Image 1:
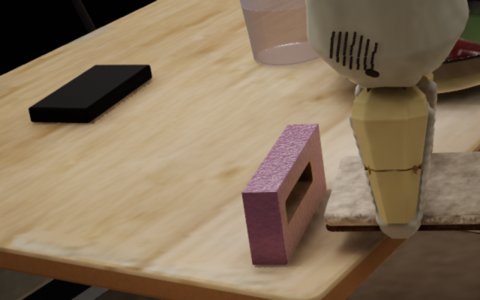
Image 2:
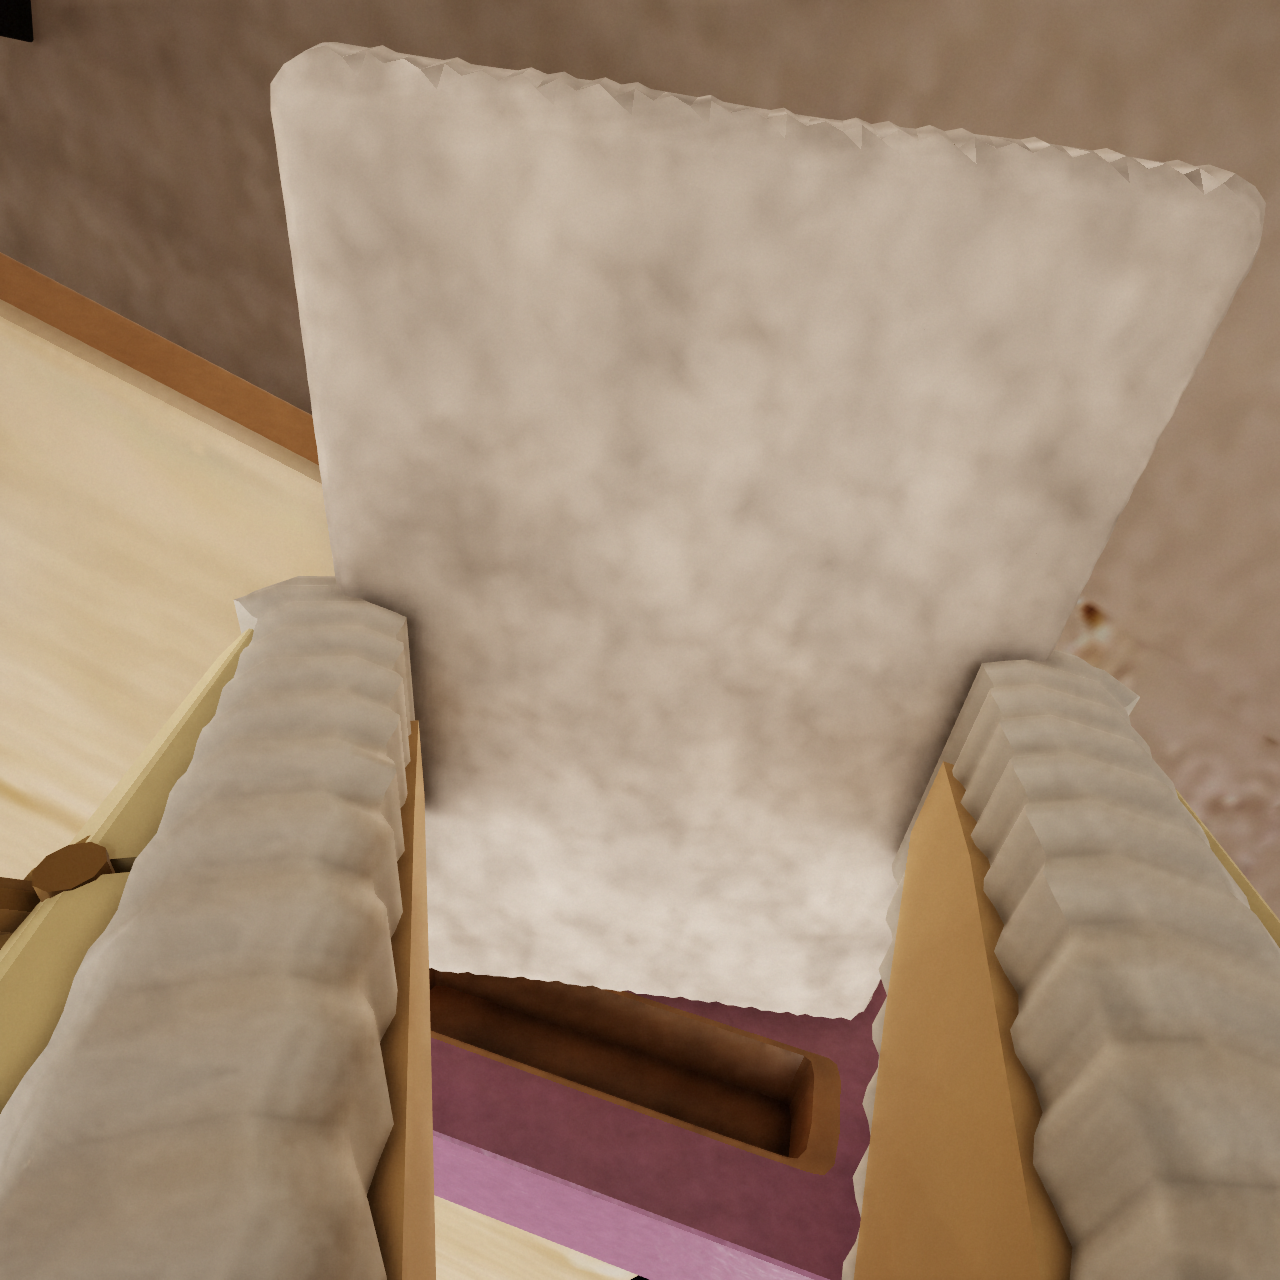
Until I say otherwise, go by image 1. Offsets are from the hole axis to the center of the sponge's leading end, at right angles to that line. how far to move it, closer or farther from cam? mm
farther, 2 mm
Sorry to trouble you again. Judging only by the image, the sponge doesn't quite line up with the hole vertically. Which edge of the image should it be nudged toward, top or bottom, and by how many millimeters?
Top, 1 mm
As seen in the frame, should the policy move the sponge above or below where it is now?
Above
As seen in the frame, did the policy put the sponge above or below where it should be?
Below
